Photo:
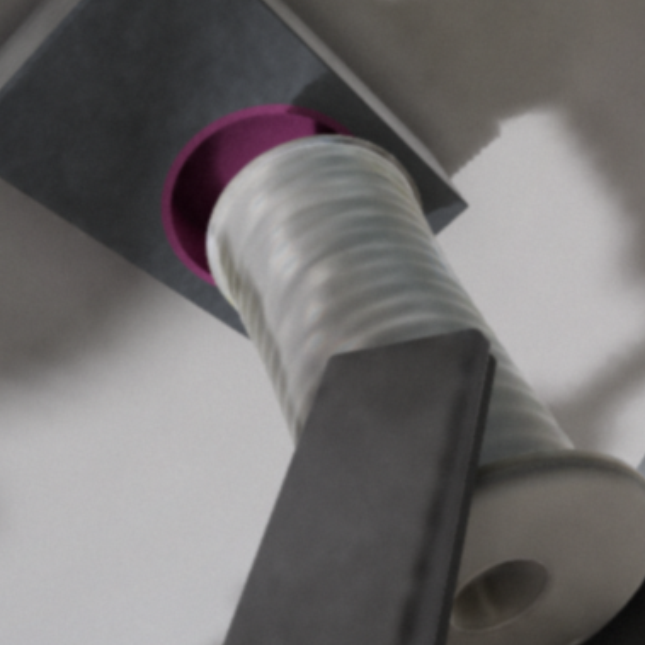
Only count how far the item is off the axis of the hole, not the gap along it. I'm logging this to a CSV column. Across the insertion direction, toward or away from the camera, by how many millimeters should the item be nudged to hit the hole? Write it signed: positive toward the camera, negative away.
-6.7
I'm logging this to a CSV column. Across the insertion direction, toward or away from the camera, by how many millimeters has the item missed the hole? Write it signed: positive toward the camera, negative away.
6.7
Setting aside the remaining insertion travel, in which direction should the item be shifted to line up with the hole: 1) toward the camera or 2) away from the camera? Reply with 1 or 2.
2
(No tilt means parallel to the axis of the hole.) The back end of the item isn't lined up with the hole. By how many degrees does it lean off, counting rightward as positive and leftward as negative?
+3°
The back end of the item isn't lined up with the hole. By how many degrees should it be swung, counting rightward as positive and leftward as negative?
-3°
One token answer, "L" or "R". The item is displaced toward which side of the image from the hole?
R
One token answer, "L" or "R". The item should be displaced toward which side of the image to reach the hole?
L
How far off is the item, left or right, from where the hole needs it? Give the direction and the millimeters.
8.0 mm right
